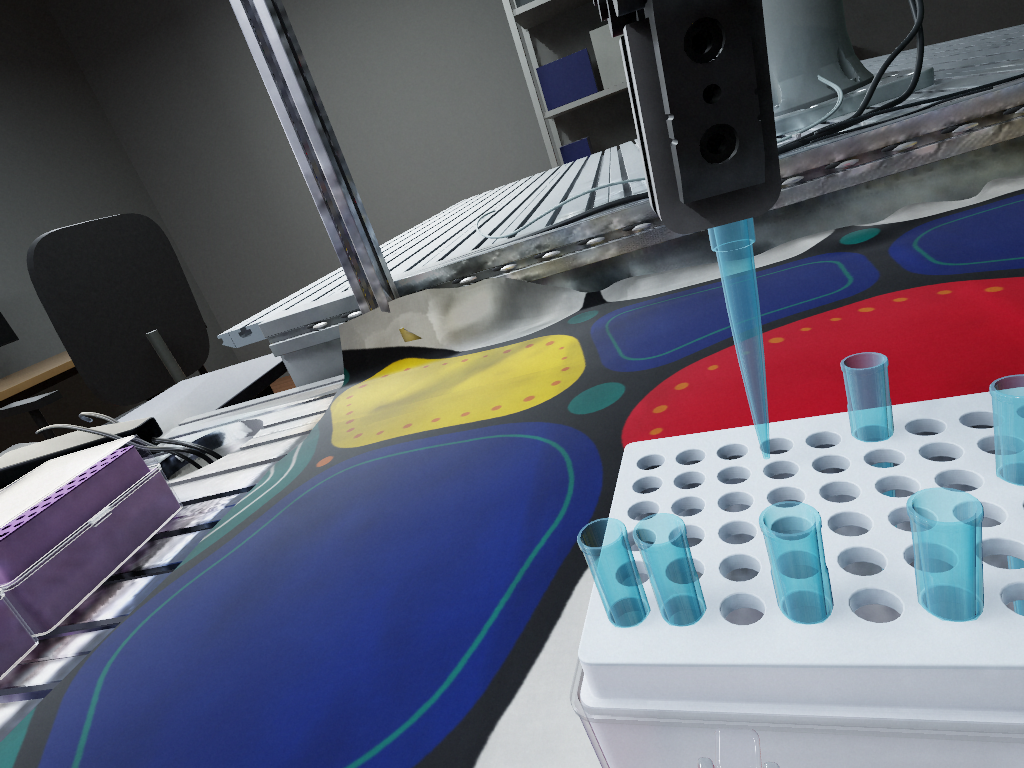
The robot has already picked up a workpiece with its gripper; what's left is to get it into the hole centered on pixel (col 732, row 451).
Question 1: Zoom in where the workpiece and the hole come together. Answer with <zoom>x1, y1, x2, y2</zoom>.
<zoom>690, 330, 890, 530</zoom>
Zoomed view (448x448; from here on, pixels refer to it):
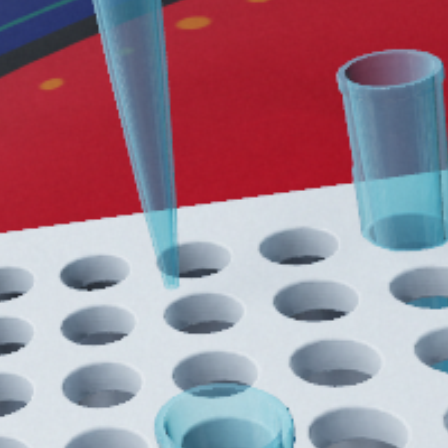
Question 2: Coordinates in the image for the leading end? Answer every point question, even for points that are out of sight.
(171, 286)
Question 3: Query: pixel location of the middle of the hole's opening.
(95, 271)
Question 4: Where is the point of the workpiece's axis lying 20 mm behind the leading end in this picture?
(145, 118)
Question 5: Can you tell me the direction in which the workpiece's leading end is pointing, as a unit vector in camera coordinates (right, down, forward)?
[0.28, 0.89, 0.35]
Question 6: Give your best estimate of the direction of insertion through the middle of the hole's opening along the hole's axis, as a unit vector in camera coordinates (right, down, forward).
[0.32, 0.88, 0.34]
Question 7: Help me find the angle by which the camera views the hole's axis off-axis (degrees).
58
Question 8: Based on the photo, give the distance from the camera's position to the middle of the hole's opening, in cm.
16.3 cm
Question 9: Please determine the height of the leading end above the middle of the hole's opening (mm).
1.8
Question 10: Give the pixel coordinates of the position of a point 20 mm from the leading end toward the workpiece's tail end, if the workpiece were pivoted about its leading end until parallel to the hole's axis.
(137, 121)
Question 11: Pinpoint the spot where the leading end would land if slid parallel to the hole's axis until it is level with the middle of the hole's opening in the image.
(174, 300)
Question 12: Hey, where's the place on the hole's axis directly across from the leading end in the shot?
(92, 258)
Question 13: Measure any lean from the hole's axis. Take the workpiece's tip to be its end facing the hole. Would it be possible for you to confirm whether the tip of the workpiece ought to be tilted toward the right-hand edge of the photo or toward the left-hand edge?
It ought to be tilted toward the right-hand edge.
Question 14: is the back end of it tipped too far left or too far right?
right
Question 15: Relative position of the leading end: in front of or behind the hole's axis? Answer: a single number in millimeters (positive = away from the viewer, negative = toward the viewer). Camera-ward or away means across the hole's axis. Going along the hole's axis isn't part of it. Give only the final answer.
-8.2
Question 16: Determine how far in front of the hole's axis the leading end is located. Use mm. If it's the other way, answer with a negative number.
+8.2
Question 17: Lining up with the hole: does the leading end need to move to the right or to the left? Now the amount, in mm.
7.4 mm left
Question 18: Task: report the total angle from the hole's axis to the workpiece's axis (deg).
3
